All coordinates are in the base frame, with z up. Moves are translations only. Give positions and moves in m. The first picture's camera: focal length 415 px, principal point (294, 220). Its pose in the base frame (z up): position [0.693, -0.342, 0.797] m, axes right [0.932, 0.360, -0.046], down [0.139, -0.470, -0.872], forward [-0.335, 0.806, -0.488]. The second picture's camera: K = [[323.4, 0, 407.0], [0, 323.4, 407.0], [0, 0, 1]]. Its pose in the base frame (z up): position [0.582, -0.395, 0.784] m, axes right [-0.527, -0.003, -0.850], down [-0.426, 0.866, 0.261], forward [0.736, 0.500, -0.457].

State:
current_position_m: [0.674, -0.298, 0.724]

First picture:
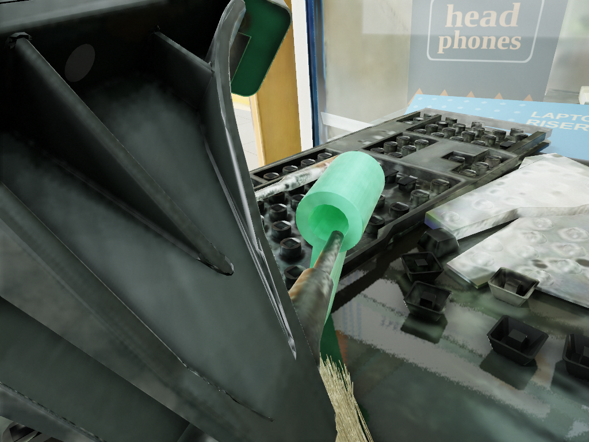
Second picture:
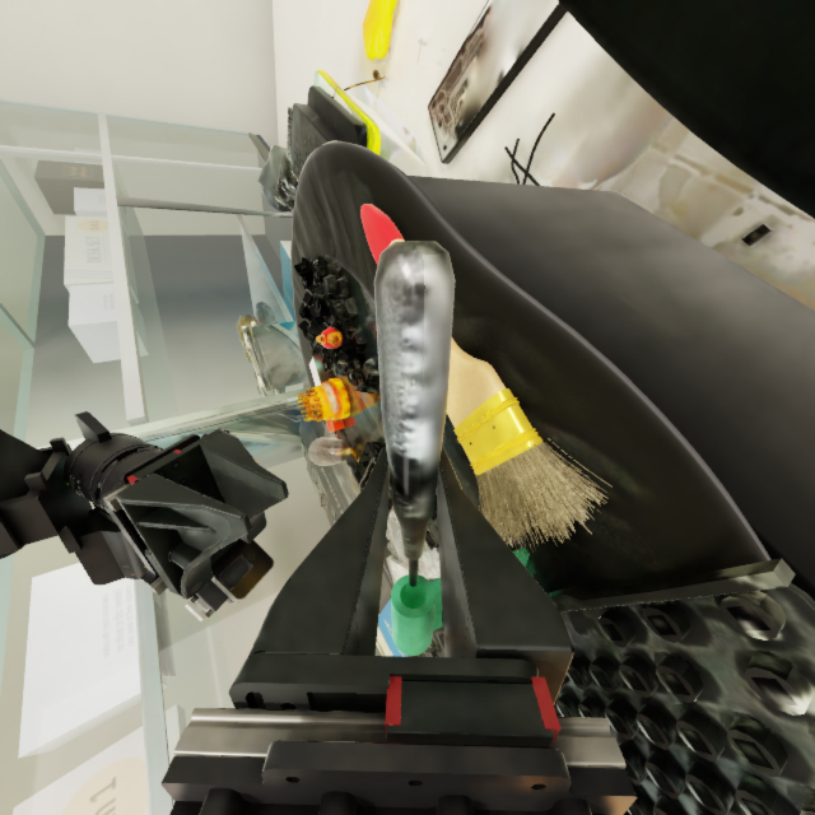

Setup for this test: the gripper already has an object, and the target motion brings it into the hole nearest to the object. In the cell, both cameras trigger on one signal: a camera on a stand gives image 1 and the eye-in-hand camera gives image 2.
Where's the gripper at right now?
[0.674, -0.298, 0.724]

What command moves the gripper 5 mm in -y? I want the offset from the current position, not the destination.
[0.000, -0.005, 0.000]
